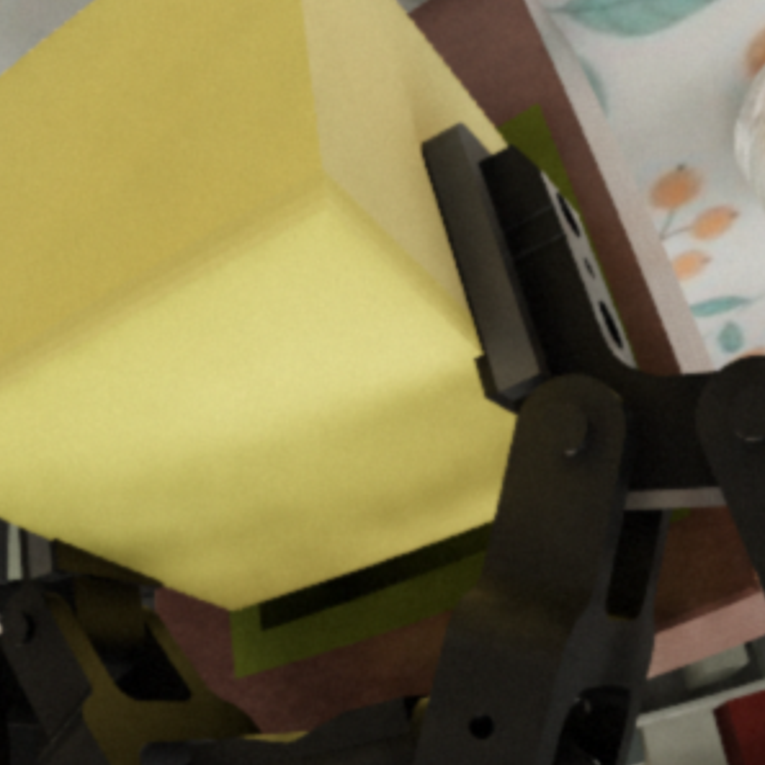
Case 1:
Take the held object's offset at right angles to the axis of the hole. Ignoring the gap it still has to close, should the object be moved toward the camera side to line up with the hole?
No
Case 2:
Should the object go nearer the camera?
No
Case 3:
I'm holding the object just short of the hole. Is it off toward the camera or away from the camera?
It's off toward the camera.
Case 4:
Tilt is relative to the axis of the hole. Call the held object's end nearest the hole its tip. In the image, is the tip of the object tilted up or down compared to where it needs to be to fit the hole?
down
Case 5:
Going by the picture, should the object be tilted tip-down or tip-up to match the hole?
tip-up
